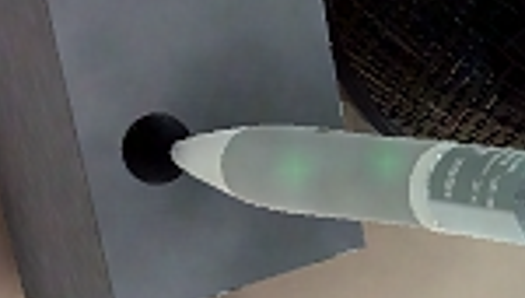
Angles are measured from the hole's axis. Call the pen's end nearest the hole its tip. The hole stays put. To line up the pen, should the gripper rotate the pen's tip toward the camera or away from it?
Rotate the tip 6° away from the camera.
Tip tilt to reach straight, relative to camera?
6° away from the camera.
